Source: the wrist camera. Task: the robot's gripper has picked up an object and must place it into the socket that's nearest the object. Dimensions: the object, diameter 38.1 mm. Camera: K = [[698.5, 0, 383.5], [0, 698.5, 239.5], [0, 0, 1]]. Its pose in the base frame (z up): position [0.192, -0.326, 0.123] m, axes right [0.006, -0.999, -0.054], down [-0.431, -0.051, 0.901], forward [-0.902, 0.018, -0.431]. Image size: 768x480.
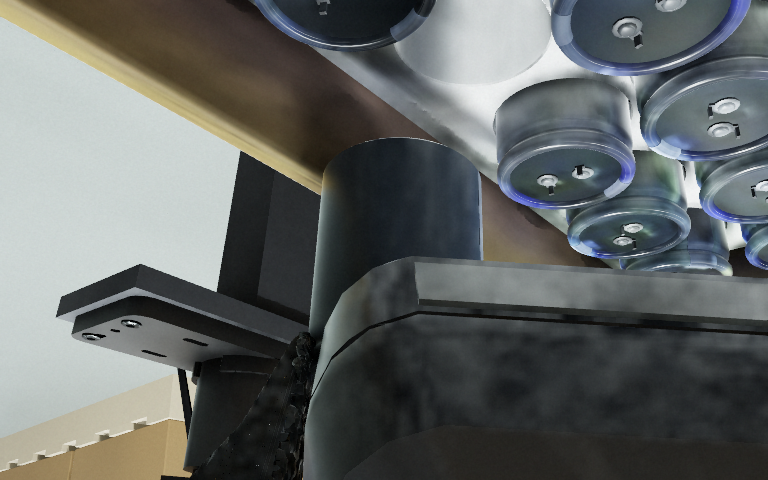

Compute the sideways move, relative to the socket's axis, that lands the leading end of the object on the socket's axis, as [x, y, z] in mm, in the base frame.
[10.5, -15.8, 0.0]

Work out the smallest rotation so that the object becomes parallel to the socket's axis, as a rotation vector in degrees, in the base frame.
[-1, -2, 0]

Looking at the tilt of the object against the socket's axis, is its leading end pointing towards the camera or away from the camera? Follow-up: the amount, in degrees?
Away, 1°

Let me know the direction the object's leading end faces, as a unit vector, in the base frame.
[-0.03, 0.01, -1.00]

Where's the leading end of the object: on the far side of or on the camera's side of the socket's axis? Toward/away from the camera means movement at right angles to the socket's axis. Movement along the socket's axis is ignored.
Far side

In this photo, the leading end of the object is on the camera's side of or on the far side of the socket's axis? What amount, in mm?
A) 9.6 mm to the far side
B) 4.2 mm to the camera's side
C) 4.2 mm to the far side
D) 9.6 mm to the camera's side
A

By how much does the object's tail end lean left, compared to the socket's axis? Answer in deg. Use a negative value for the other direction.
-1

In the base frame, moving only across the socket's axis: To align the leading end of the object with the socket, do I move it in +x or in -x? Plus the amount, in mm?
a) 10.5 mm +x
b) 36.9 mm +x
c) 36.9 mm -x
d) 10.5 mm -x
a

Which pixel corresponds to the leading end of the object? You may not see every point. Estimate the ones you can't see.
(401, 180)

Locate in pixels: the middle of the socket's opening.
(471, 36)

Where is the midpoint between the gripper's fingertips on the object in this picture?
(394, 356)

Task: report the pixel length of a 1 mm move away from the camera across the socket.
2.8

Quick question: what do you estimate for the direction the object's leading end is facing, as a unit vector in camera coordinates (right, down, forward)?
[0.04, -0.89, 0.46]

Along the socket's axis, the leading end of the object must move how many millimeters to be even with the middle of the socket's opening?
36.7 mm
